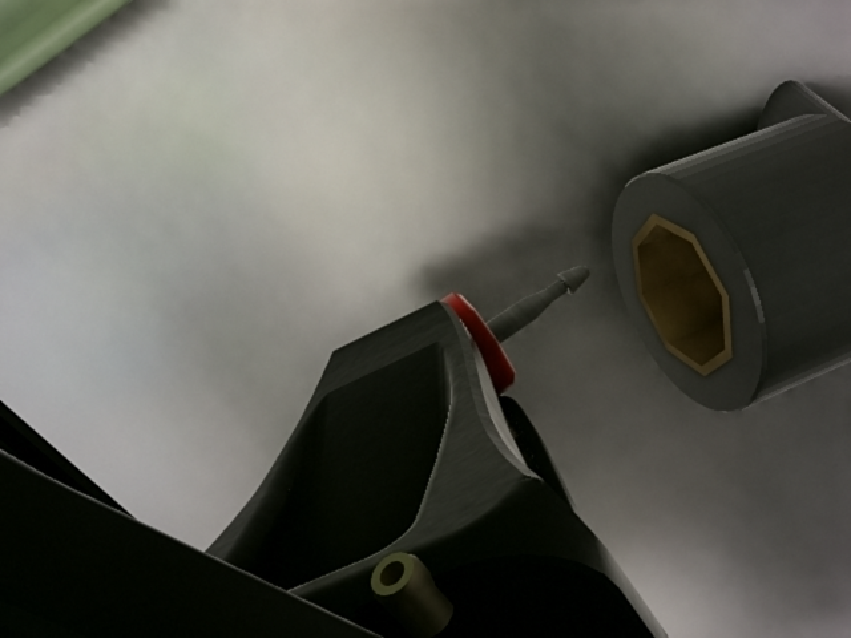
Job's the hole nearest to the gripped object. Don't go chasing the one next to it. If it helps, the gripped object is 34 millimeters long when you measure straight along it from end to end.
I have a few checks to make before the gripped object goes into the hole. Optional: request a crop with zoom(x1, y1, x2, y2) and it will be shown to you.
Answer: zoom(410, 70, 820, 480)
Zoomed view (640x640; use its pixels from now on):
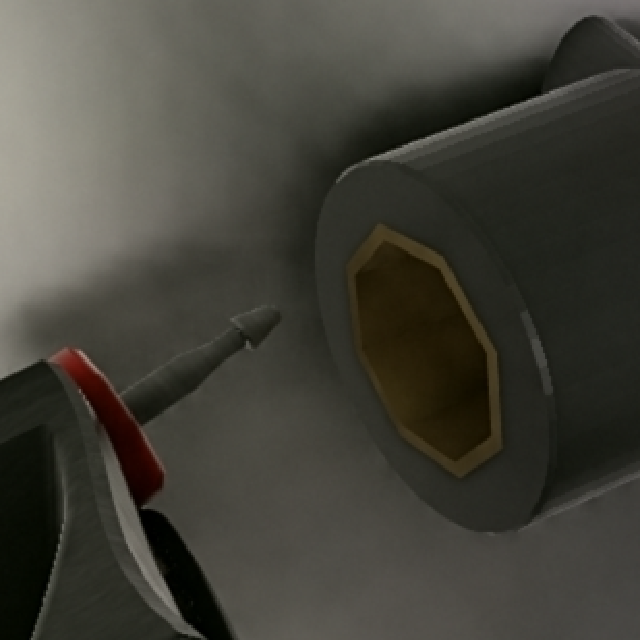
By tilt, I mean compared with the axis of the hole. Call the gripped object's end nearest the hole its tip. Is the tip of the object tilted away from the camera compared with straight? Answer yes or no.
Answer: no
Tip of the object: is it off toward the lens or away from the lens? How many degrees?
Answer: Toward the lens, 10°
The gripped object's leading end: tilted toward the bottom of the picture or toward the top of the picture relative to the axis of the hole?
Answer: up
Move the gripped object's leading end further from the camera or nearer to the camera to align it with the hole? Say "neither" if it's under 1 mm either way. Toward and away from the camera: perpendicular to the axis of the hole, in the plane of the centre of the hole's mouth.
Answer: nearer
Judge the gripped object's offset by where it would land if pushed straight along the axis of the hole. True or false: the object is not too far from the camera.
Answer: False
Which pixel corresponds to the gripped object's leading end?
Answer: (276, 311)
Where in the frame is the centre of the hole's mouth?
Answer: (419, 352)
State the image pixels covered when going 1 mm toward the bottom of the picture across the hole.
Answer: 10.5
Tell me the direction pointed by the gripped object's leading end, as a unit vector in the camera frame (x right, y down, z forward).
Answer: [0.83, -0.56, 0.07]
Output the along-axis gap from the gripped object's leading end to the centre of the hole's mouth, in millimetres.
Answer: 6.0 mm
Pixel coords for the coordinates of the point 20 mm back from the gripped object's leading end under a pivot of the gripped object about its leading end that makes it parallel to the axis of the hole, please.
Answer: (104, 378)
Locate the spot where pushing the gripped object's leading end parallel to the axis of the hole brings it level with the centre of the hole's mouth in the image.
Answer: (326, 291)
